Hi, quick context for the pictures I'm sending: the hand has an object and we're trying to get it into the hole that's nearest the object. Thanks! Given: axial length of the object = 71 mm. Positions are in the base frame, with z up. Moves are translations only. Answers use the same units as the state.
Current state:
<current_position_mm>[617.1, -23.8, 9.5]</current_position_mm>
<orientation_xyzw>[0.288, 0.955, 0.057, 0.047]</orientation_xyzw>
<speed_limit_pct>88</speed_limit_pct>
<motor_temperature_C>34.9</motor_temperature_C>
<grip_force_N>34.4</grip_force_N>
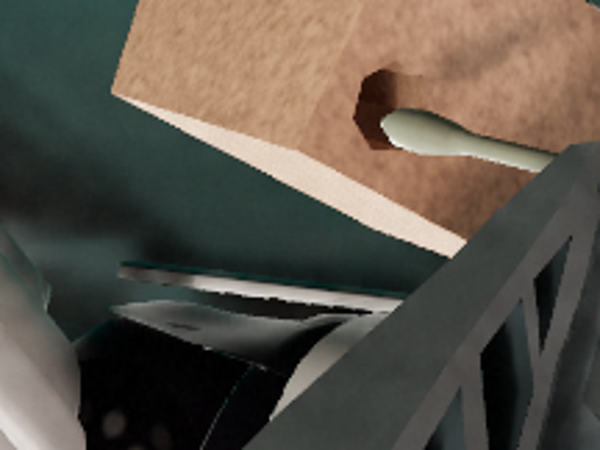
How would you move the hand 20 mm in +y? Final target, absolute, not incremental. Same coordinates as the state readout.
[617.1, -3.8, 9.5]
